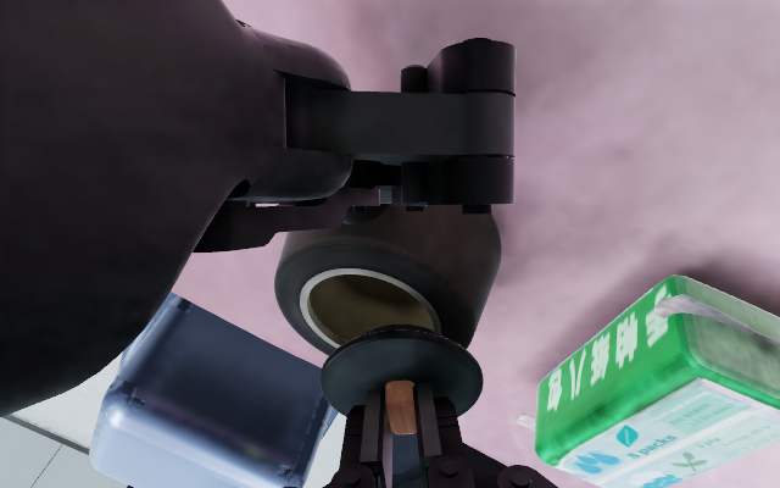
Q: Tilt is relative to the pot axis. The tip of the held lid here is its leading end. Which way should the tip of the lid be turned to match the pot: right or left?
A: Right
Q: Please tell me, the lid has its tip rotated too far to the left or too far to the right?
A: Too far to the left.
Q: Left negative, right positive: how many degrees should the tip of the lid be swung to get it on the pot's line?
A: 11.6°
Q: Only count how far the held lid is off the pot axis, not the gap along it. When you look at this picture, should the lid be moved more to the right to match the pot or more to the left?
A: left
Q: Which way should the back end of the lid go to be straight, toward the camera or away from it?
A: Away from the camera, by 5.4°.
